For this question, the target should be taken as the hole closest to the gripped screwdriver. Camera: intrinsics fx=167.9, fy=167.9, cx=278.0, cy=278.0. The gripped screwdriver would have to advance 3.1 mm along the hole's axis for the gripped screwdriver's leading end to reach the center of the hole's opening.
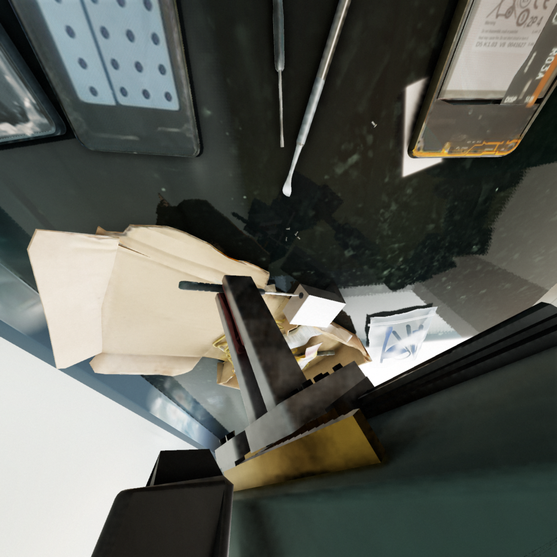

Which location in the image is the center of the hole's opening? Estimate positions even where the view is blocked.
(301, 295)
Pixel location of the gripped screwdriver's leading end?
(298, 295)
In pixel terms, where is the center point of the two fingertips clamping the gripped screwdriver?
(233, 287)
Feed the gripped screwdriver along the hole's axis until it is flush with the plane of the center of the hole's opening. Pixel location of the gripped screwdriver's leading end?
(301, 295)
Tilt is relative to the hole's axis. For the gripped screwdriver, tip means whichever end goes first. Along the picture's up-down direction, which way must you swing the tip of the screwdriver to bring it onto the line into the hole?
Downward
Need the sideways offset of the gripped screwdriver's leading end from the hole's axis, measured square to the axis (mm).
0 mm
